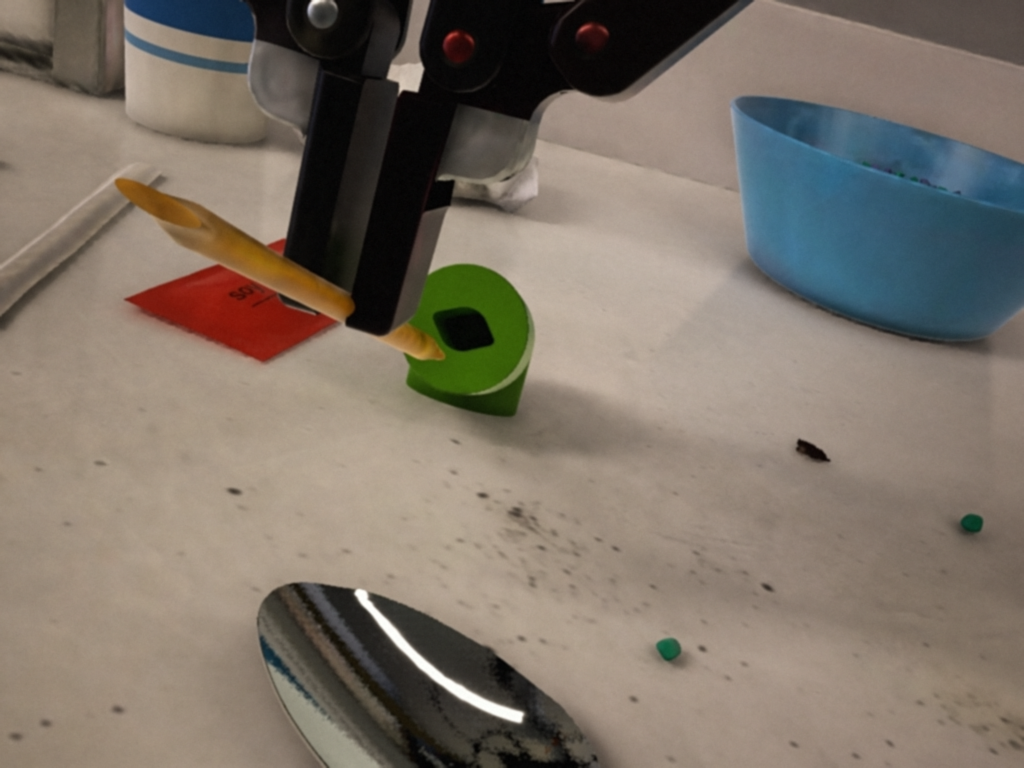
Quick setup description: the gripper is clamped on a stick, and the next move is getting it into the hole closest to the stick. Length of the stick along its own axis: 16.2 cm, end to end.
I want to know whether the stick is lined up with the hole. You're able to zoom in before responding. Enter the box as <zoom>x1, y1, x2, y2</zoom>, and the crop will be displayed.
<zoom>330, 290, 500, 460</zoom>
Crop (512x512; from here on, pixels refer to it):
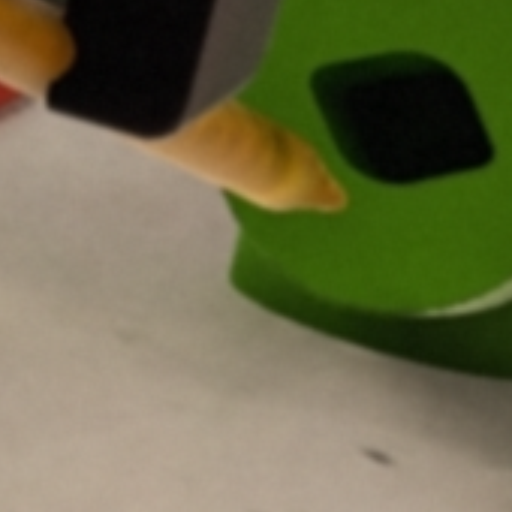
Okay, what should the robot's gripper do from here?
Move the stick 7 mm right and 6 mm up in the image. Then slide it straight in.
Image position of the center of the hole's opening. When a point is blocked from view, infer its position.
(401,116)
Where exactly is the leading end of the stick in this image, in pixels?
(296,178)
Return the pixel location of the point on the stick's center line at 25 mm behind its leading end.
(243,150)
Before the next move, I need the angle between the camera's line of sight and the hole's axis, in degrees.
8
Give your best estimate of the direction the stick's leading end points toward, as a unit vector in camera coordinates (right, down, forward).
[0.08, 0.05, 1.00]
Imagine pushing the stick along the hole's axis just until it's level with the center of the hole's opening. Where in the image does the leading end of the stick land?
(322,186)
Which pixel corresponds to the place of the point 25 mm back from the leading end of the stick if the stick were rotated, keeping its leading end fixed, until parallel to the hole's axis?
(242,162)
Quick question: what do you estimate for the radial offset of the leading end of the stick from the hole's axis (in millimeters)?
9
